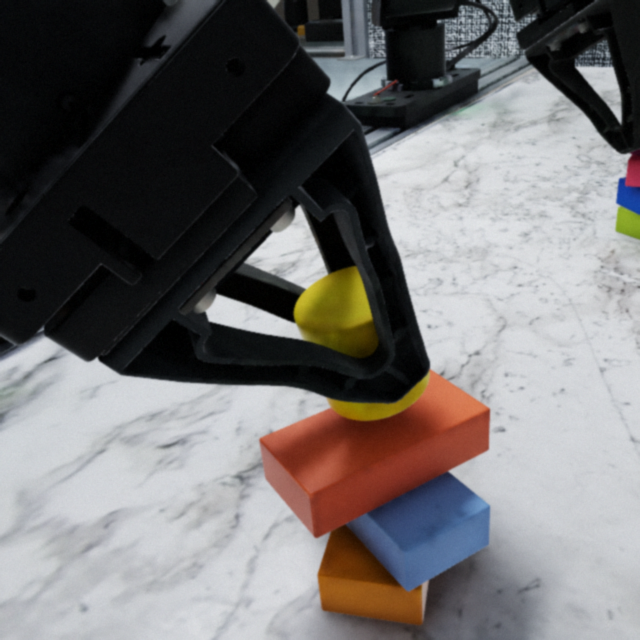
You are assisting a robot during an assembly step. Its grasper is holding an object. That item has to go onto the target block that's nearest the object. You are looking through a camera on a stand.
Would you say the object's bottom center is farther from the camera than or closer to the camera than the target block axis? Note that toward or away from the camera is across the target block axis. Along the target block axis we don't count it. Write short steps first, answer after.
Bottom at (378, 384), target block at (375, 422)
Gap along the axis ≈ 9.9 mm
Pushed straight on, it lands at (379, 413)
Its miss has a component of 9.4 px farther from the camera
Scale that way ≈ 2.1 px/mm
Offset = 9.4 / 2.1 = 4.5 mm
Final answer: Farther

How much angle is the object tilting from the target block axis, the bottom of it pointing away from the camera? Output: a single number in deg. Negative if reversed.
7

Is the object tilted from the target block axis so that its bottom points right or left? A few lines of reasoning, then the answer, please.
Bottom at (378, 384)
30 mm back along its center line: (348, 298)
If it were straight, that would be at (372, 288)
The difference has a component of 24.3 px left
At about 3.87 px/mm, that's 24.3 / 3.87 = 6.3 mm
Its rear end leans asin(6.3 / 30) = 12° that way, so its bottom points right
Final answer: Right

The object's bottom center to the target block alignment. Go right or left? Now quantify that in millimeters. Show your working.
Bottom at (378, 384), target block at (375, 422)
Gap along the axis ≈ 9.9 mm
Pushed straight on, it lands at (379, 413)
Its miss has a component of 4.8 px right
Scale that way ≈ 3.53 px/mm
Offset = 4.8 / 3.53 = 1.4 mm
Final answer: Left, 1.4 mm

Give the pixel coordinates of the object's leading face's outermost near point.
(381, 420)

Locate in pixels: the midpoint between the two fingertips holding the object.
(384, 348)

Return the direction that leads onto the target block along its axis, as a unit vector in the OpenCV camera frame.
[0.09, 0.88, 0.47]
